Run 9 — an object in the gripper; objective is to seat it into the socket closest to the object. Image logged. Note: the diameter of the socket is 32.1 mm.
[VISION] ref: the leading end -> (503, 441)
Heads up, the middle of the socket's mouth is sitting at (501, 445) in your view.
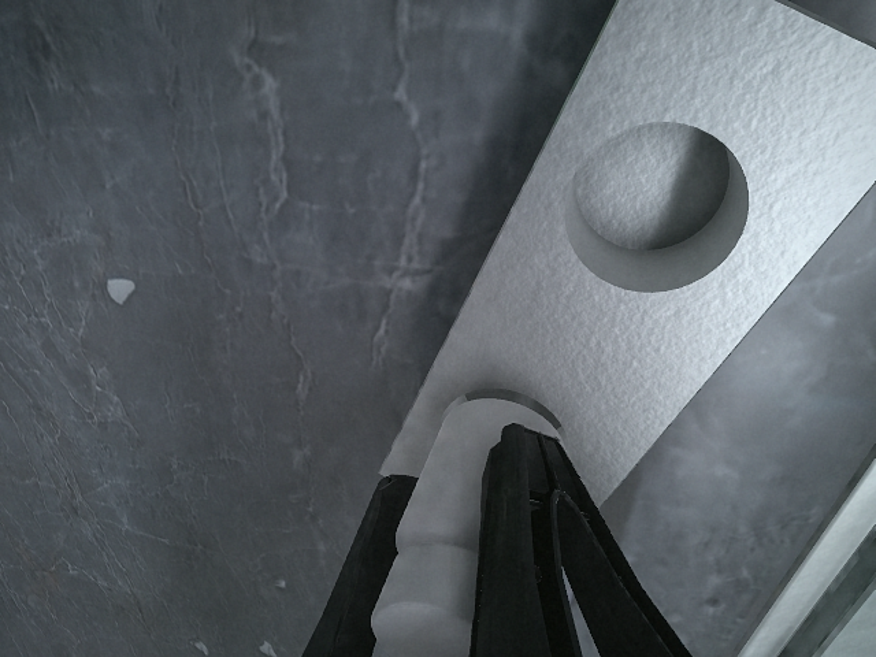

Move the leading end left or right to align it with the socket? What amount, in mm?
left, 0.2 mm
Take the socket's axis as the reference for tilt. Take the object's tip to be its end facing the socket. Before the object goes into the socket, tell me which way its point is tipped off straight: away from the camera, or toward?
Toward
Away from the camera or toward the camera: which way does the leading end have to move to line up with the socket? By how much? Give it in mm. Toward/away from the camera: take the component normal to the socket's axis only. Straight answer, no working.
away, 2.9 mm
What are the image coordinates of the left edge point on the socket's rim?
(439, 423)
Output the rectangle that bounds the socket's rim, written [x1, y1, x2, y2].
[438, 388, 569, 496]
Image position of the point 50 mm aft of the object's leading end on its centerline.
(441, 646)
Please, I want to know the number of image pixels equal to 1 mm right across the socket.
4.2
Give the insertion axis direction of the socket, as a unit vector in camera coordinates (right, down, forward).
[0.28, -0.44, 0.85]
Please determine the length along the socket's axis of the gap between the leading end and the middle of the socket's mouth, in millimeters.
2.0 mm
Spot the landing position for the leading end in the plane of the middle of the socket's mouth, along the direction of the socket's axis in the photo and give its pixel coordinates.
(505, 436)
